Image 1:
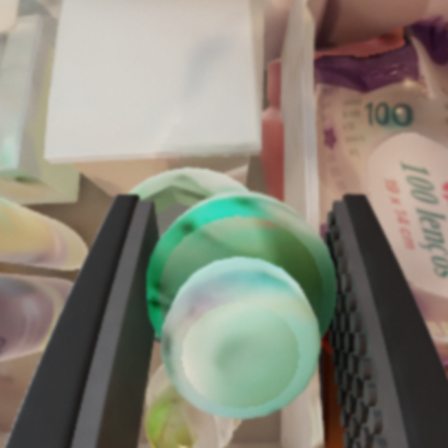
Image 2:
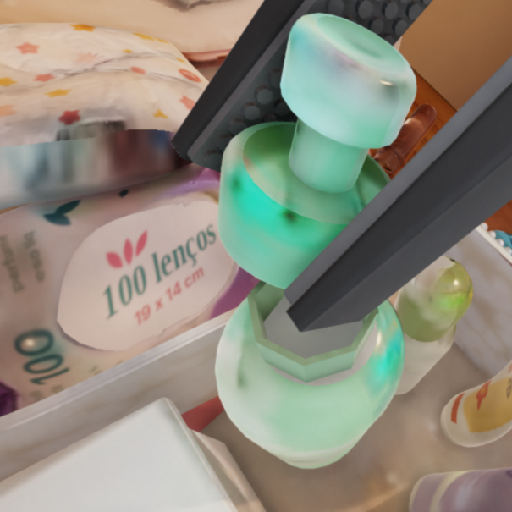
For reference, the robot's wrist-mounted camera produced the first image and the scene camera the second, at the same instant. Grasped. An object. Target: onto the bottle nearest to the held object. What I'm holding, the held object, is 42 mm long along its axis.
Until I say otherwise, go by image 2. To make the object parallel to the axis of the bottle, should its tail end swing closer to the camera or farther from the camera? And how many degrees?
6° closer
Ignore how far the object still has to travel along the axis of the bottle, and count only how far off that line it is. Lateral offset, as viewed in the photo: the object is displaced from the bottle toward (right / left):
Left
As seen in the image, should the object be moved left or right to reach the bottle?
Right
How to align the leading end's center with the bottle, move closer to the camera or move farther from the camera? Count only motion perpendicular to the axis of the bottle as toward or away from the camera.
Closer
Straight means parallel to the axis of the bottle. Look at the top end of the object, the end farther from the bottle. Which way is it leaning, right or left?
Right
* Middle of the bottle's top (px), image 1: (175, 247)
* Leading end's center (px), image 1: (241, 273)
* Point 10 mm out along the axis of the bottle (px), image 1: (169, 242)
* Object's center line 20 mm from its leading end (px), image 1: (240, 301)
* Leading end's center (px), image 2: (303, 232)
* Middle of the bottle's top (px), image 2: (315, 303)
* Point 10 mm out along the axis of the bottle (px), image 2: (314, 281)
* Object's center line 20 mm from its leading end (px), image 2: (325, 163)
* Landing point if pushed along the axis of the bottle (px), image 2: (304, 246)
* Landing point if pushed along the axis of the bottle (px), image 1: (240, 273)
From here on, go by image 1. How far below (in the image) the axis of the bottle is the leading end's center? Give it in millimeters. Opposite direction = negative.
+6
